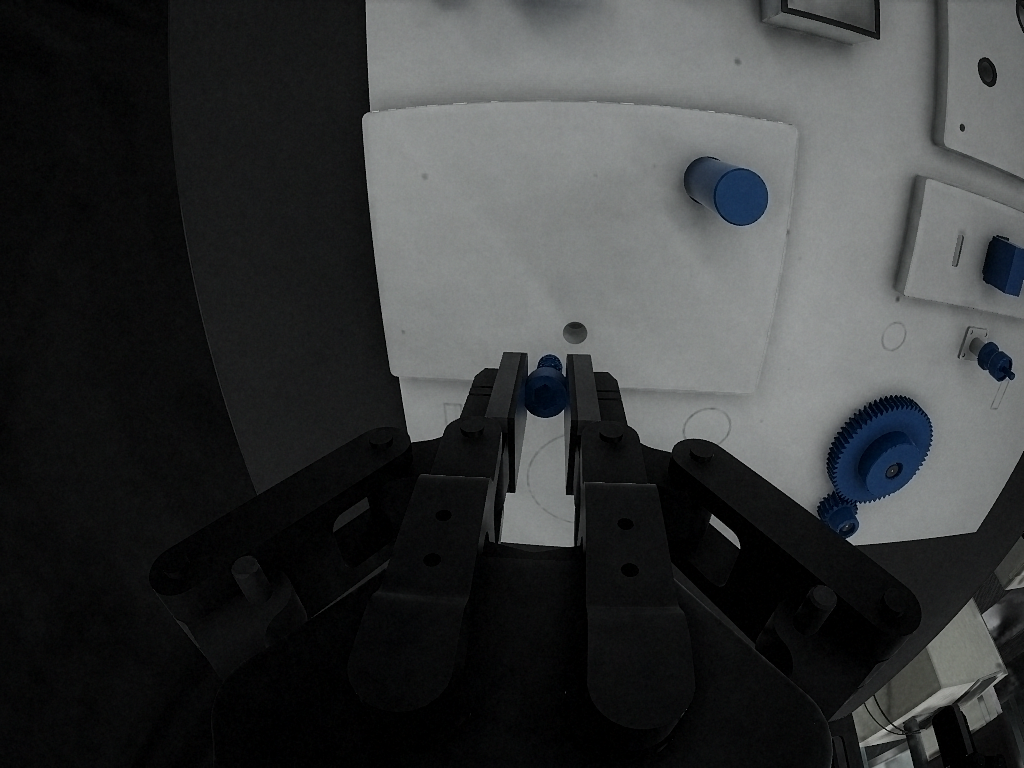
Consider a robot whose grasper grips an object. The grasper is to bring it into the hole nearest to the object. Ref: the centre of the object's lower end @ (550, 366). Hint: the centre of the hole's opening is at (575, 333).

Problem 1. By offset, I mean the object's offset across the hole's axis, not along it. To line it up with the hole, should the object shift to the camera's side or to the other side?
the camera's side
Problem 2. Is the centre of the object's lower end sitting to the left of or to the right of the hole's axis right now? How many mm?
left, 7.7 mm
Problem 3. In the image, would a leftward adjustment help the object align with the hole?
No
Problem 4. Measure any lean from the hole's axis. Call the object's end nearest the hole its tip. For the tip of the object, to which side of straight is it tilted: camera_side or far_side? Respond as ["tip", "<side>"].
["tip", "far_side"]
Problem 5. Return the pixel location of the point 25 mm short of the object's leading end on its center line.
(545, 393)
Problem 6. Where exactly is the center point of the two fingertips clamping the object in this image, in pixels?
(545, 394)
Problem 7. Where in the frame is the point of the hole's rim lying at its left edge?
(562, 332)
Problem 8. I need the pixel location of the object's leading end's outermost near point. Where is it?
(550, 354)
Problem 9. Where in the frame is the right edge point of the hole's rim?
(587, 334)
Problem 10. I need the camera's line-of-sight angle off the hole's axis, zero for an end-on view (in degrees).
24 deg
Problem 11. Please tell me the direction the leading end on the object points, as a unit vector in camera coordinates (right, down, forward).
[0.12, -0.34, 0.93]
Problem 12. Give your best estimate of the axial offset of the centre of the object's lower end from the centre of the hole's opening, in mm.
24.4 mm
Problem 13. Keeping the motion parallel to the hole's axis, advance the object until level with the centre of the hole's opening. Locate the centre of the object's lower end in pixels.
(554, 335)
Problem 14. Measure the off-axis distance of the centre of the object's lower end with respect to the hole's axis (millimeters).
7.9 mm
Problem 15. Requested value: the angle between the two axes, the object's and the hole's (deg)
10 deg
